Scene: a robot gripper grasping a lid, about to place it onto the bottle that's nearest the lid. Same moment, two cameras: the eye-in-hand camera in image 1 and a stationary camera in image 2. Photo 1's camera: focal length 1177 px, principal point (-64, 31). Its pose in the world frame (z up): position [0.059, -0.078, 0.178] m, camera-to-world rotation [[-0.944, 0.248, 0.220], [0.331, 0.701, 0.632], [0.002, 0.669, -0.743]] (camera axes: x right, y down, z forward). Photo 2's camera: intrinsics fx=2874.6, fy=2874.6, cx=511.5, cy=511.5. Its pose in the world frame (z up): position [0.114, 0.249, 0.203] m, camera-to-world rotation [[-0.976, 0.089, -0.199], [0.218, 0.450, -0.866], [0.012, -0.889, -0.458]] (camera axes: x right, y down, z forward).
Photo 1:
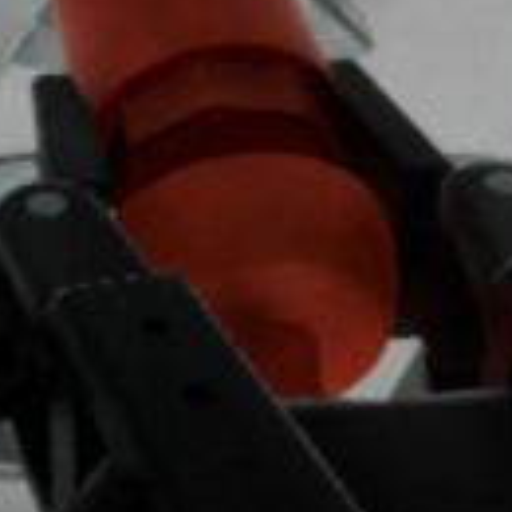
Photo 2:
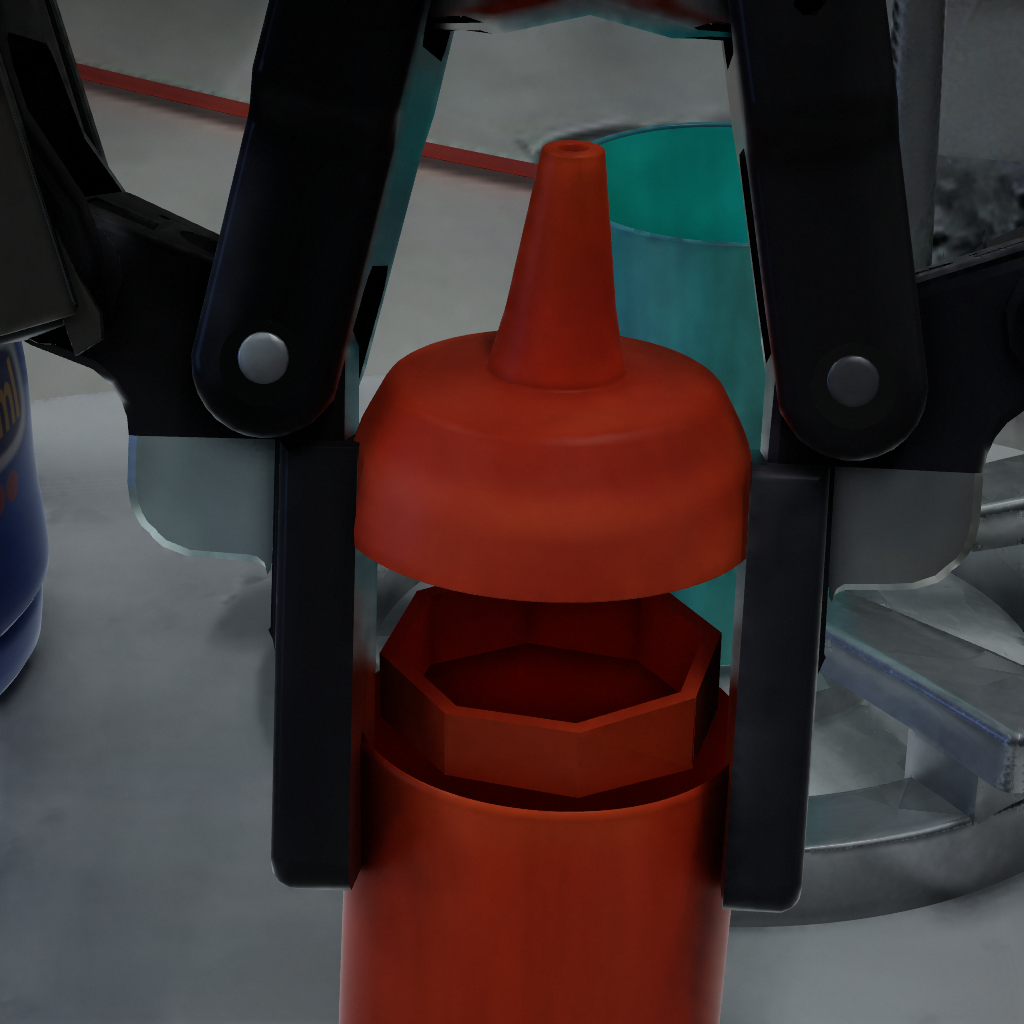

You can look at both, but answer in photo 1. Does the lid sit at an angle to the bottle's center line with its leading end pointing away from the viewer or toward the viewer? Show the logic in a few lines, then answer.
Leading end at (237, 260)
10 mm back along its center line: (255, 328)
If it were straight, that would be at (254, 332)
The difference has a component of 4.1 px toward the viewer
At about 5.0 px/mm, that's 4.1 / 5.0 = 0.8 mm
Its tail end leans asin(0.8 / 10) = 5° that way, so its leading end points away from the viewer
=> Away
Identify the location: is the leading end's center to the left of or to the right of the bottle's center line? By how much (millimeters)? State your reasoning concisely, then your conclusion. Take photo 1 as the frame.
Leading end at (237, 260), bottle at (224, 184)
Gap along the axis ≈ 11.6 mm
Pushed straight on, it lands at (220, 185)
Its miss has a component of 4.5 px to the left
Scale that way ≈ 8.11 px/mm
Offset = 4.5 / 8.11 = 0.6 mm
=> 0.6 mm left
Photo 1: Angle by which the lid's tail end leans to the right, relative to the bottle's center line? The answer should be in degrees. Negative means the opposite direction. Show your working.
Leading end at (237, 260)
10 mm back along its center line: (255, 328)
If it were straight, that would be at (254, 332)
The difference has a component of 1.9 px to the right
At about 9.12 px/mm, that's 1.9 / 9.12 = 0.2 mm
Its tail end leans asin(0.2 / 10) = 1° that way, so its leading end points to the left
=> 1
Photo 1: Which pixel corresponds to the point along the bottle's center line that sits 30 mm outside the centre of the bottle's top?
(276, 399)
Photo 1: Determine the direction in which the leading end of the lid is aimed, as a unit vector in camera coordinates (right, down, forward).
[0.00, -0.60, 0.80]
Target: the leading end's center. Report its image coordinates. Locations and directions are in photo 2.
(549, 523)
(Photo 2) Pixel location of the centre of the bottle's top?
(553, 642)
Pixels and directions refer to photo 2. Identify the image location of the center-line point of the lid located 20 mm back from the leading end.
(554, 296)
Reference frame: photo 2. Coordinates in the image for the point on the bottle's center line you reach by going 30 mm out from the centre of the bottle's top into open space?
(560, 321)
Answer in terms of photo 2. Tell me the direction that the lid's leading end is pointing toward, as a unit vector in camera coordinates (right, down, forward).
[-0.02, 0.92, 0.38]
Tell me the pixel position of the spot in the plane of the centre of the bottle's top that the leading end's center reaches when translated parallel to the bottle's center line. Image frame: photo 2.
(546, 643)
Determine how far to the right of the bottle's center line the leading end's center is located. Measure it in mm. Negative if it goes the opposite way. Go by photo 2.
-0.6
